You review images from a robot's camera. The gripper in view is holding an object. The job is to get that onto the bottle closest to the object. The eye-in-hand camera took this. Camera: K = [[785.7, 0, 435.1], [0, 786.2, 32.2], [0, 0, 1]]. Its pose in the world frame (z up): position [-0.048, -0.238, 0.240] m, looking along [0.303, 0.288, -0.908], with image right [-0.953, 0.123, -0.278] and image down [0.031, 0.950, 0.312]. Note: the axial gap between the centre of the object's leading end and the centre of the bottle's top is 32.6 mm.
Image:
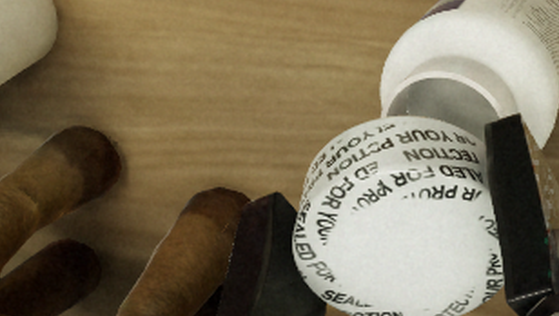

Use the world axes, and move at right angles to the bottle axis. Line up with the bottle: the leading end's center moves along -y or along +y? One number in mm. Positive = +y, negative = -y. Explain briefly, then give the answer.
Move right ≈ -1.3 mm, along [-0.99, 0.13, 0.00]
Move down in the image ≈ 4.1 mm, along [0.13, 0.99, 0.00]
y: -1.3 × 0.13 + 4.1 × 0.99 = 3.9 mm
So: 3.9
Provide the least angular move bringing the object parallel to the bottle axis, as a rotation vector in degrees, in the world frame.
[16, 15, 0]
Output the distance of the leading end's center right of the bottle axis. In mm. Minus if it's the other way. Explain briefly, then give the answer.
Leading end at (405, 189), bottle at (443, 134)
Gap along the axis ≈ 32.6 mm
Pushed straight on, it lands at (449, 119)
Its miss has a component of 5.6 px right
Scale that way ≈ 4.22 px/mm
Offset = 5.6 / 4.22 = 1.3 mm
So: 1.3
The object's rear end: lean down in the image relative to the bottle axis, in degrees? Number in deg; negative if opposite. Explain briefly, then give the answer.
Leading end at (405, 189)
10 mm back along its center line: (404, 228)
If it were straight, that would be at (387, 216)
The difference has a component of 11.3 px down in the image
At about 4.81 px/mm, that's 11.3 / 4.81 = 2.3 mm
Its rear end leans asin(2.3 / 10) = 13° that way, so its leading end points up in the image
So: 13
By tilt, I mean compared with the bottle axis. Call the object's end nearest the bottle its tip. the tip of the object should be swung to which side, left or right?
right
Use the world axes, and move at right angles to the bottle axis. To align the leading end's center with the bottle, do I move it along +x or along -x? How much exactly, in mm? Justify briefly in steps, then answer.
Move right ≈ -1.3 mm, along [-0.99, 0.13, 0.00]
Move down in the image ≈ 4.1 mm, along [0.13, 0.99, 0.00]
x: -1.3 × -0.99 + 4.1 × 0.13 = 1.8 mm
So: 1.8 mm +x
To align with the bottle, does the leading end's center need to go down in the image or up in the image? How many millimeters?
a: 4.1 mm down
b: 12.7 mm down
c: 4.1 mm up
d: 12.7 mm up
a
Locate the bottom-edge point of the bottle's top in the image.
(443, 195)
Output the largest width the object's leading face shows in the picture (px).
197
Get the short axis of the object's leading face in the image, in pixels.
146
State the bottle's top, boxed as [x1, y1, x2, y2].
[380, 71, 511, 195]
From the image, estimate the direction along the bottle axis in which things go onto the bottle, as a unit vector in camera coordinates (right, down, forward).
[0.28, -0.31, 0.91]
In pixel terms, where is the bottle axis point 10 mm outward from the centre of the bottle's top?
(431, 154)
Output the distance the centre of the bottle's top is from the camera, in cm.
18.3 cm
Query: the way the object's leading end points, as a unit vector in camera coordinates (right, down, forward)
[-0.02, -0.54, 0.84]
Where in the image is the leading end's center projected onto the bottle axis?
(398, 207)
